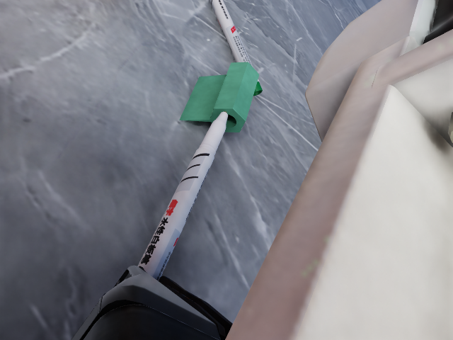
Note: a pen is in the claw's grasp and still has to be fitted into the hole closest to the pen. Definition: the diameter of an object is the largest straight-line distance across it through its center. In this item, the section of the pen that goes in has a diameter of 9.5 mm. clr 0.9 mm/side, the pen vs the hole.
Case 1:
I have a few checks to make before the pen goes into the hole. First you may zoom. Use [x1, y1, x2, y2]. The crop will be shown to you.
[190, 70, 290, 170]
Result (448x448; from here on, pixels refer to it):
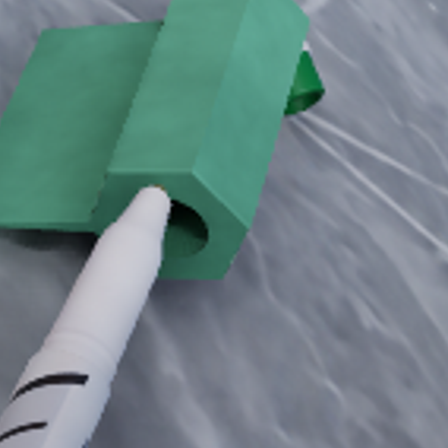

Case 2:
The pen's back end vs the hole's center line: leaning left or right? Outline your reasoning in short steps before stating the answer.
Leading end at [161, 186]
30 mm back along its center line: [77, 363]
If it were straight, that would be at [97, 372]
The difference has a component of 22.1 px left
At about 8.77 px/mm, that's 22.1 / 8.77 = 2.5 mm
Its back end leans asin(2.5 / 30) = 5° that way, so its leading end points right
So: left

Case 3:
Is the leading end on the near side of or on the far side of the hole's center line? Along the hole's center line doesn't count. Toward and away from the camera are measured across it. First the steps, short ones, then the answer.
Leading end at [161, 186], hole at [166, 227]
Gap along the axis ≈ 0.4 mm
Pushed straight in, it lands at [161, 184]
Its miss has a component of 39.4 px to the near side
Scale that way ≈ 5.3 px/mm
Offset = 39.4 / 5.3 = 7.4 mm
So: near side
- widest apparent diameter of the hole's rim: 86 px
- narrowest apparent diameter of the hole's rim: 57 px
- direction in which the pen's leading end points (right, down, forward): [0.32, -0.77, 0.55]
